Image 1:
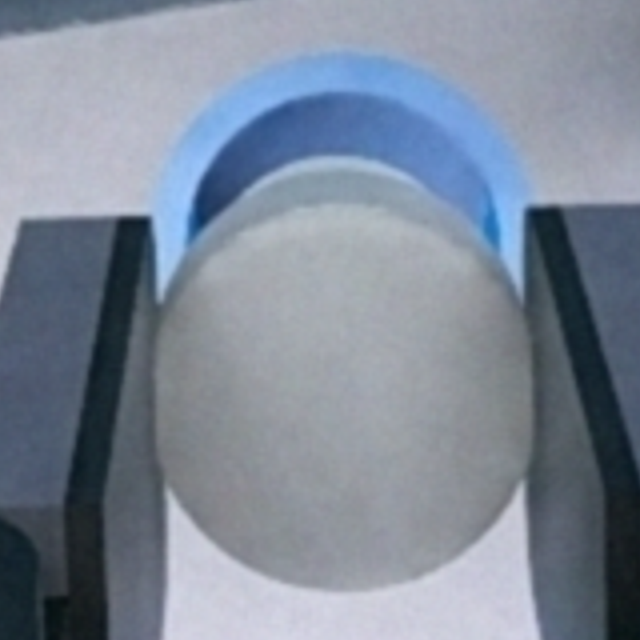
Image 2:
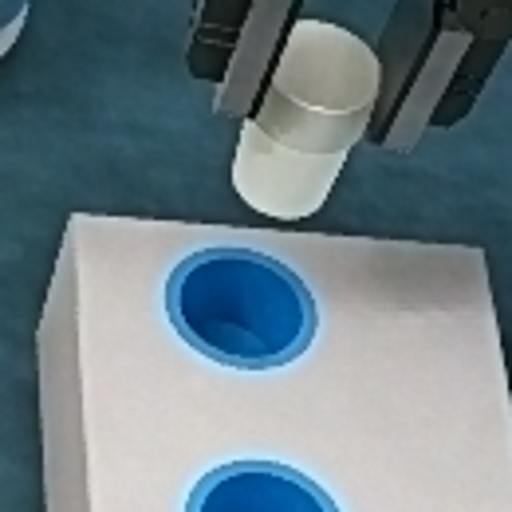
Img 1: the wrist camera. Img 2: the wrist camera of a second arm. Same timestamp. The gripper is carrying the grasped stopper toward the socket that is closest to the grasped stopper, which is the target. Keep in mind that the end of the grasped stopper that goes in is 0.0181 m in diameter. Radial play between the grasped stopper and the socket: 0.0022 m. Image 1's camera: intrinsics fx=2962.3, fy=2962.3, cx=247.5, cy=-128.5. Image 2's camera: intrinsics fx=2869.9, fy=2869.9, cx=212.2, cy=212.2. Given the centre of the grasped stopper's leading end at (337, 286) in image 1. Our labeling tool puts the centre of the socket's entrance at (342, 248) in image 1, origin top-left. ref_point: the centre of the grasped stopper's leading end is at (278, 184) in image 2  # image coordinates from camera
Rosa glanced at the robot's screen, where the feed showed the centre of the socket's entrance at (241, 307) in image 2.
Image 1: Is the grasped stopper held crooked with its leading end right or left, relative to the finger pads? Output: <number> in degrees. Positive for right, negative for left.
0
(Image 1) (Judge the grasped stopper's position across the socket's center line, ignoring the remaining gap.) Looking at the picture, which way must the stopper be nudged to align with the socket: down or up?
Down
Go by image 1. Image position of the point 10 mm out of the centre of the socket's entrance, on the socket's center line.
(344, 275)
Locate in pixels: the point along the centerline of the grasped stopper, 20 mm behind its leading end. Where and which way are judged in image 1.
(341, 358)
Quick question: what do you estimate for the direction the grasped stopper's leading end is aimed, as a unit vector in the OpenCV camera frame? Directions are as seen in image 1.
[0.02, -0.06, 1.00]
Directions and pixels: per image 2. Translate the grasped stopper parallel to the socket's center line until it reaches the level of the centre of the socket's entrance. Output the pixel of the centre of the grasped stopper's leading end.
(239, 292)
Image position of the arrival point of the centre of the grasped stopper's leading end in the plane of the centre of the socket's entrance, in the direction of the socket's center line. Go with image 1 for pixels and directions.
(334, 202)
